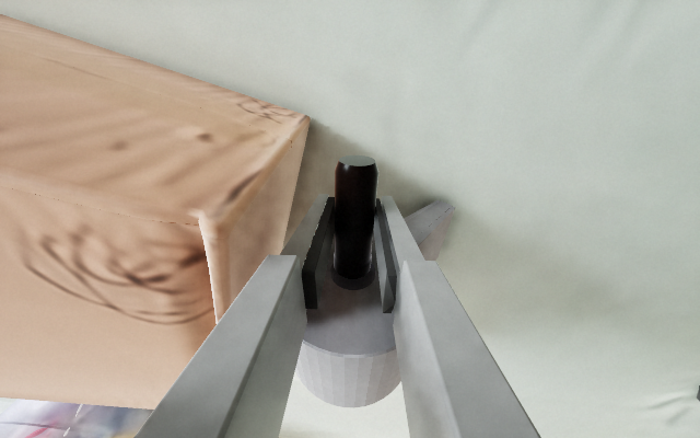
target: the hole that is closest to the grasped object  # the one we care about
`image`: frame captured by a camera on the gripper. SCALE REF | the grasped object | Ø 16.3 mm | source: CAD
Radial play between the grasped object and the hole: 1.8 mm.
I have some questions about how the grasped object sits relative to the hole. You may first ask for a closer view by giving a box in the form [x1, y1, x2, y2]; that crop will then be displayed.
[280, 120, 470, 310]
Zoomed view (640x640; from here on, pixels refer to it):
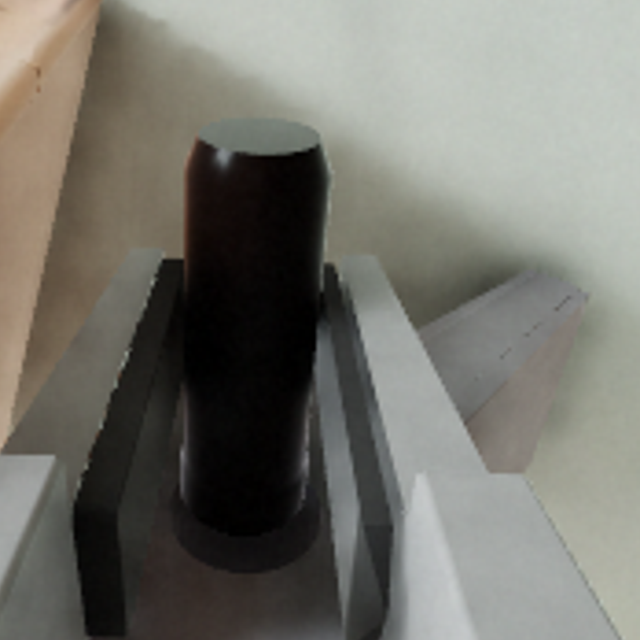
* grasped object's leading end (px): (243, 487)
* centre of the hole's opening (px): (245, 508)
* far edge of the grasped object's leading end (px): (244, 446)
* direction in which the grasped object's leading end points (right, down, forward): [-0.03, 0.84, 0.53]
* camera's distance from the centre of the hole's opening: 9.3 cm
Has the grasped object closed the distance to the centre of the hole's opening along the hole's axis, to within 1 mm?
yes
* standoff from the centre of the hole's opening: 0.4 mm
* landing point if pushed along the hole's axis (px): (242, 490)
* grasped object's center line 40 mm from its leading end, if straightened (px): (252, 206)
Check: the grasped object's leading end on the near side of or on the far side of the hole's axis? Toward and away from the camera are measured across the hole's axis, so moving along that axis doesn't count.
far side
